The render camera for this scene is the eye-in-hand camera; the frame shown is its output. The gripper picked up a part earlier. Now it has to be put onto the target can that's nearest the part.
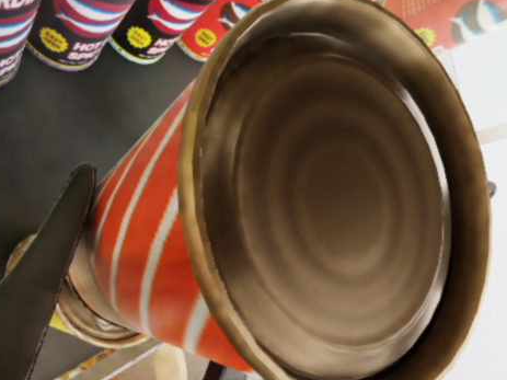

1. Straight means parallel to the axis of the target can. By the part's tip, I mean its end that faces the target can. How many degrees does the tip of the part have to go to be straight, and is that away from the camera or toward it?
9°, toward the camera
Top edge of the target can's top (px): (115, 198)
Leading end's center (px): (140, 251)
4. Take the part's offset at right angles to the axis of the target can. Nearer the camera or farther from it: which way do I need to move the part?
Nearer the camera.
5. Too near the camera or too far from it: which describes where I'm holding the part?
Too far from it.
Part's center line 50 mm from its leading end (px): (216, 234)
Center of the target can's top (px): (123, 273)
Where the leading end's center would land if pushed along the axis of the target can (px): (131, 253)
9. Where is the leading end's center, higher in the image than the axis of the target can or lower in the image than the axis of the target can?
Higher
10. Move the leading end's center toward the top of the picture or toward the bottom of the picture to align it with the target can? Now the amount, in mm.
Down, 6.8 mm
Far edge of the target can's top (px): (183, 265)
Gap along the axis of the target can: 7.2 mm
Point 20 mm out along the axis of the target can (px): (151, 271)
